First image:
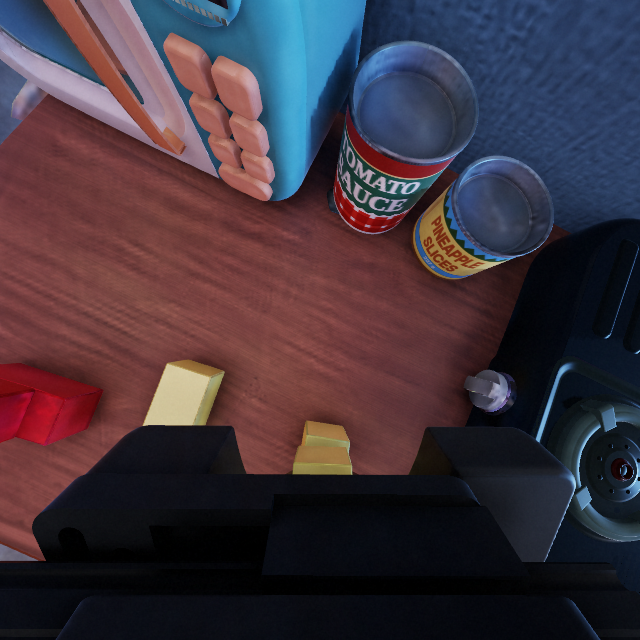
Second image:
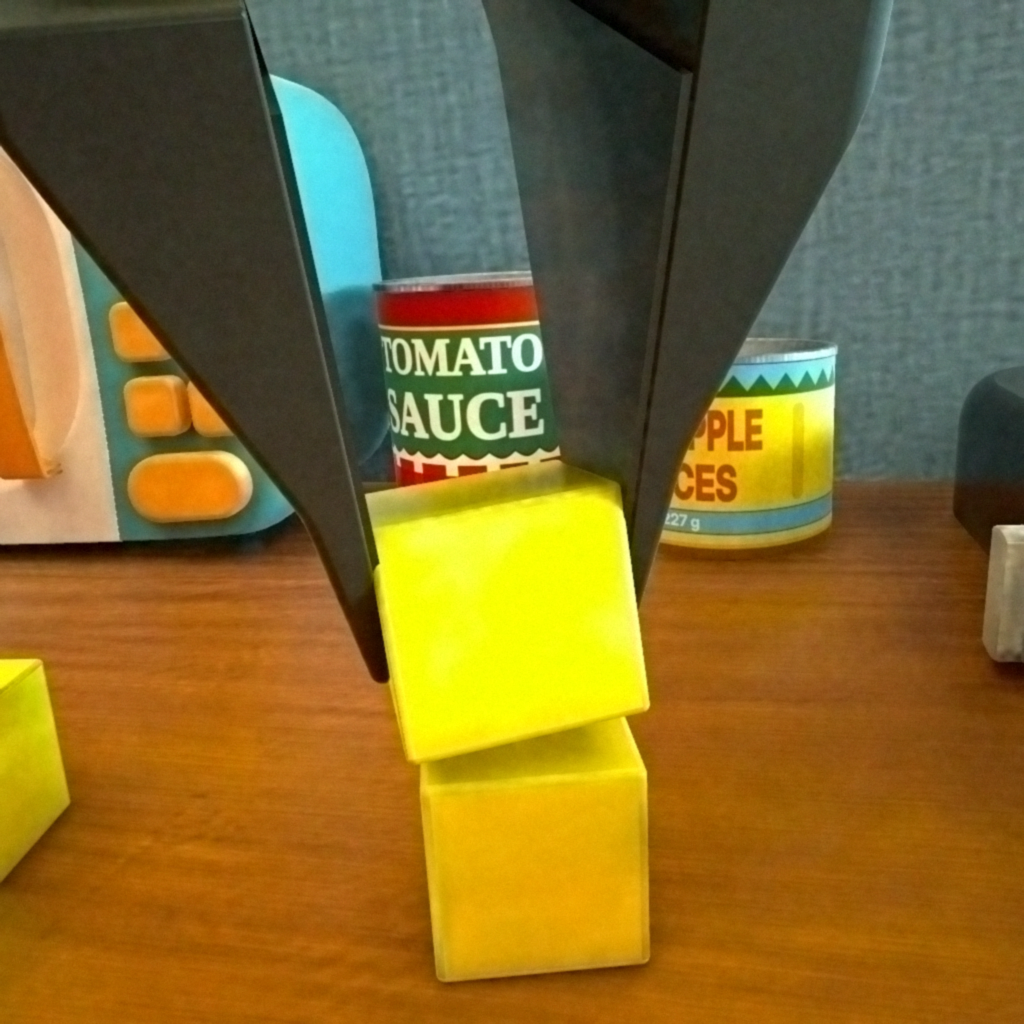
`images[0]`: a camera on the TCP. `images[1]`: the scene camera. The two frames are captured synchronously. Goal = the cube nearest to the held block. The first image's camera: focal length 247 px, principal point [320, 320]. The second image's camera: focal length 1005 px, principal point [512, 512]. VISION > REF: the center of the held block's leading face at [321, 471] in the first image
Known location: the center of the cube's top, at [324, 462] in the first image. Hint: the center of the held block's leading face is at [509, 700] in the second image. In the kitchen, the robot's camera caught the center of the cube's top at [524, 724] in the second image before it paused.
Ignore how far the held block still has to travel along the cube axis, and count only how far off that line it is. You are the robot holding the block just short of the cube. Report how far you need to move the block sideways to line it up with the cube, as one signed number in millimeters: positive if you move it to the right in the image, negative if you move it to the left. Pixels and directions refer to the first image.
+3 mm

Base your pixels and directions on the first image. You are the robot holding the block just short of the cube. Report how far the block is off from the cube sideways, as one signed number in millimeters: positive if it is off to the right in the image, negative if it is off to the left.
-3 mm

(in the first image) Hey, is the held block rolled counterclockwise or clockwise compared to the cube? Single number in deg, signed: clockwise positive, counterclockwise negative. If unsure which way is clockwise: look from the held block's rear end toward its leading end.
-8

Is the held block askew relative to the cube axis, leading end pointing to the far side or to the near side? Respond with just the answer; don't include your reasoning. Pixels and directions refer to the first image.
Far side

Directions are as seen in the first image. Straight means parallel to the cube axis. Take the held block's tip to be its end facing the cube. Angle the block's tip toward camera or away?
toward

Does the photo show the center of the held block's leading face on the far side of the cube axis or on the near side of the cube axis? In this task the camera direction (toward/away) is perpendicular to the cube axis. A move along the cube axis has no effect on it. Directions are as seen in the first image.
Far side
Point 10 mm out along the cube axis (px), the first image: [326, 470]
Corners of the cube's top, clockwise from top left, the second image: [420, 686], [609, 671], [650, 770], [418, 791]
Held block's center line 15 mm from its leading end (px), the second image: [492, 594]
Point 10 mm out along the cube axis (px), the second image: [520, 658]
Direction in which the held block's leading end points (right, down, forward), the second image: [0.15, 0.97, 0.18]
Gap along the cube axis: 5 mm
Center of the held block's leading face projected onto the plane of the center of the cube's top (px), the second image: [511, 737]
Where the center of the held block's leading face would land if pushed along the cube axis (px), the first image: [320, 466]
